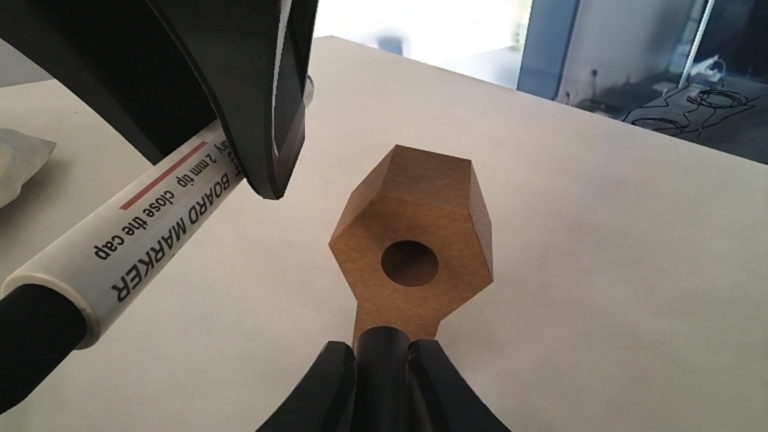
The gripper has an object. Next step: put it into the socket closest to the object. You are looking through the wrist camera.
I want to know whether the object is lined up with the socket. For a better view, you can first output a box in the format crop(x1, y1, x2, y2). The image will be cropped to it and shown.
crop(250, 162, 520, 432)
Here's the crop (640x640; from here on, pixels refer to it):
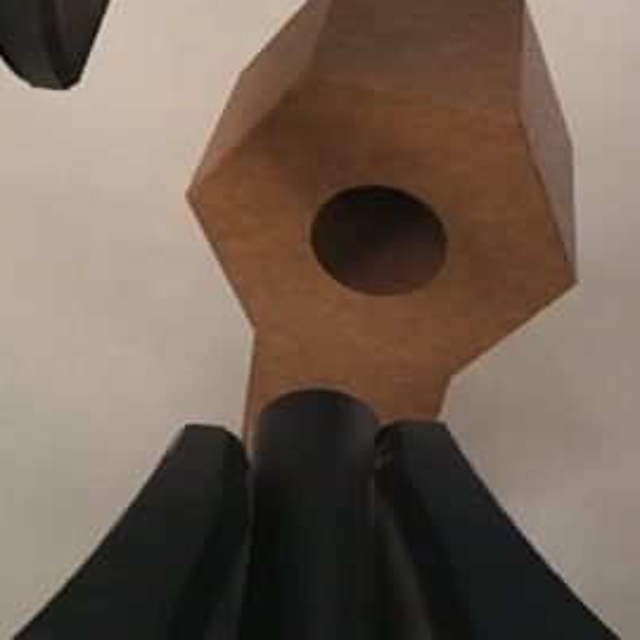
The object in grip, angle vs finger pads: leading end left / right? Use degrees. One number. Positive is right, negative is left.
0.2
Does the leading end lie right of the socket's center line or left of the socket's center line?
Left
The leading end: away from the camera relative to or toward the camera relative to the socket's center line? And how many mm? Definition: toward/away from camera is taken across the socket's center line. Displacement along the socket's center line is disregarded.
Away, 8.8 mm
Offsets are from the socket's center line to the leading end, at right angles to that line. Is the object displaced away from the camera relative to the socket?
Yes
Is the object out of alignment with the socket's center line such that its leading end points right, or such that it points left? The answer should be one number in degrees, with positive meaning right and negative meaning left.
-8.6
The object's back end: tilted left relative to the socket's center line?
No
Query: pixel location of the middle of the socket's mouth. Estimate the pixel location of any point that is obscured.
(378, 242)
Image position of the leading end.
(317, 435)
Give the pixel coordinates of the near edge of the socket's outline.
(390, 187)
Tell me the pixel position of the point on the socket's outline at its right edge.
(446, 257)
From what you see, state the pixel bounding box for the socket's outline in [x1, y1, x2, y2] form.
[310, 185, 447, 296]
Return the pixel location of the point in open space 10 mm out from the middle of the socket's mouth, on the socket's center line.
(367, 295)
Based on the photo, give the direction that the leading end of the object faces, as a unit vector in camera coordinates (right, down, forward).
[0.01, -0.53, 0.85]
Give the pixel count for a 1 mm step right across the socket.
8.3
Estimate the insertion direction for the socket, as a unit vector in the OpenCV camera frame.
[0.16, -0.52, 0.84]
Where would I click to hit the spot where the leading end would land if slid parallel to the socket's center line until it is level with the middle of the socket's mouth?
(348, 293)
